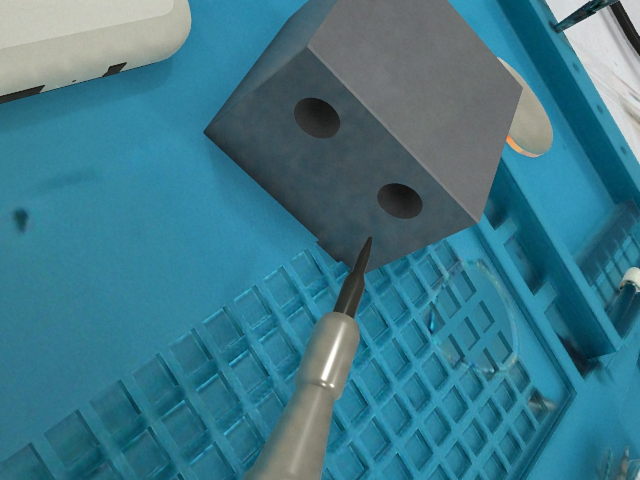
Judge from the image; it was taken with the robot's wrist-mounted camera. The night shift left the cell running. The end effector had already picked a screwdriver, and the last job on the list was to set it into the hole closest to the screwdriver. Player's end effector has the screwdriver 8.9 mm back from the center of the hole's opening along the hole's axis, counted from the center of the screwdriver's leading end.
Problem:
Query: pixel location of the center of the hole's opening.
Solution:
[399, 201]
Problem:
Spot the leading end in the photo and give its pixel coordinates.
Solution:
[370, 237]
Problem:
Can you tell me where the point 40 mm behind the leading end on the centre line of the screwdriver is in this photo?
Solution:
[296, 448]
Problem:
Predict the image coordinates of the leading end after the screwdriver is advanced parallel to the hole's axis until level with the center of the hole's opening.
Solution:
[385, 204]
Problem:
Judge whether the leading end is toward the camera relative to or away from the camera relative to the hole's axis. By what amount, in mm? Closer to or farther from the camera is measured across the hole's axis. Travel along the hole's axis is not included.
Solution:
Away, 2.2 mm
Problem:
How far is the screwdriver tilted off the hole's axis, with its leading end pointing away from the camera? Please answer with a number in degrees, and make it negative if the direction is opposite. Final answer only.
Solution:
-5
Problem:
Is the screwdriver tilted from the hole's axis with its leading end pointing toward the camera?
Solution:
Yes
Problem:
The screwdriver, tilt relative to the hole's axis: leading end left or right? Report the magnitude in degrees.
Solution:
Left, 4°
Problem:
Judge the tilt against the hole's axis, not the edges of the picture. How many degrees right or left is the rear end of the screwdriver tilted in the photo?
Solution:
4° right.
